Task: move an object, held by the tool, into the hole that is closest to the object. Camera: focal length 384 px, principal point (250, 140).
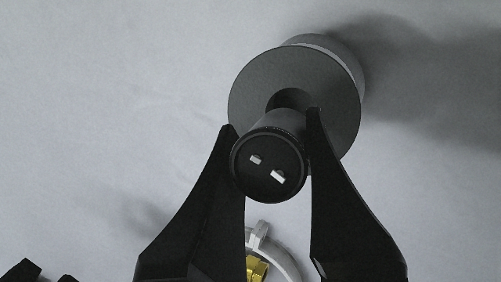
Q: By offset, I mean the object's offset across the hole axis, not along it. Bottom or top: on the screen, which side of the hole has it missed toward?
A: bottom
